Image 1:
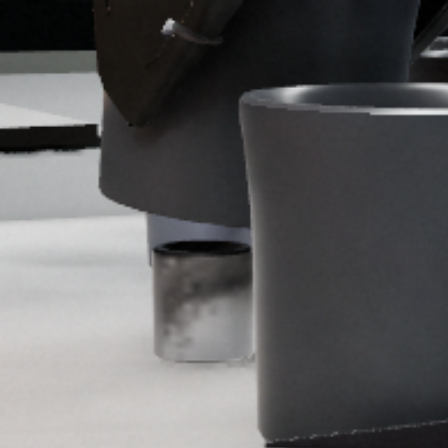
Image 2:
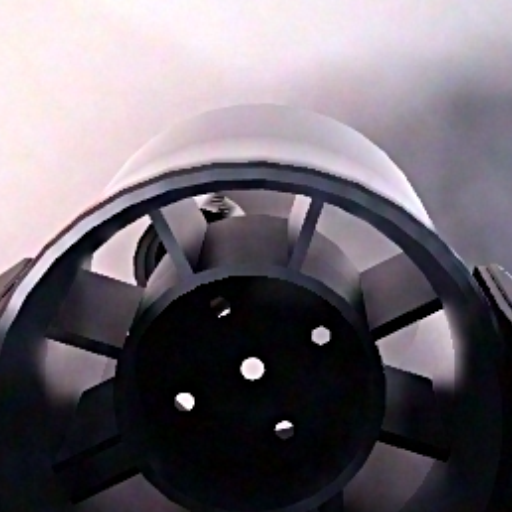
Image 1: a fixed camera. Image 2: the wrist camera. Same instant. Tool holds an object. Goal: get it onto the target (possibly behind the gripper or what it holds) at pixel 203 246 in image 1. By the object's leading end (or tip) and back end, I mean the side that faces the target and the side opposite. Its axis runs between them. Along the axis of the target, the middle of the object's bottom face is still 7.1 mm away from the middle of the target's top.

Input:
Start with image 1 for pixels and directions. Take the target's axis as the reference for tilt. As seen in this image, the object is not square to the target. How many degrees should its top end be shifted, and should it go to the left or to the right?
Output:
5 degrees, to the left
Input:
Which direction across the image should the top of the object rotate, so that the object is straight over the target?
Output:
Left
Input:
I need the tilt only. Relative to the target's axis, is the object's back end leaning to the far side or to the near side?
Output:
near side
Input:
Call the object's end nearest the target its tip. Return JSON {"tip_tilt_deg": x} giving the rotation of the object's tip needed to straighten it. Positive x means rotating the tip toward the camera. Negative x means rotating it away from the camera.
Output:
{"tip_tilt_deg": 4}
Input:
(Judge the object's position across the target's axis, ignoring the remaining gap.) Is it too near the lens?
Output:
No
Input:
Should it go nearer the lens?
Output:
Yes
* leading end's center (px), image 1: (245, 201)
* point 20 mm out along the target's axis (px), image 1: (201, 132)
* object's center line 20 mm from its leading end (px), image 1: (255, 90)
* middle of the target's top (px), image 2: (191, 265)
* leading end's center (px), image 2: (260, 277)
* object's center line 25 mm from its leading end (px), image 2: (255, 340)
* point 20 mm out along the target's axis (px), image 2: (175, 294)
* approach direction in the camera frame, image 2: [-0.02, -0.01, 1.00]
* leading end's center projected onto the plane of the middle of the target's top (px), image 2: (262, 268)
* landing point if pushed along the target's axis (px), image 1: (246, 240)
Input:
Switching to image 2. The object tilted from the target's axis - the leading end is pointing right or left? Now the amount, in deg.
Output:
1 degree left
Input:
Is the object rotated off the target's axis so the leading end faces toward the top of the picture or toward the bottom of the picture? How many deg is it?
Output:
7 degrees up
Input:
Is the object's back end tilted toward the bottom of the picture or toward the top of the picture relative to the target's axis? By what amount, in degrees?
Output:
7 degrees down
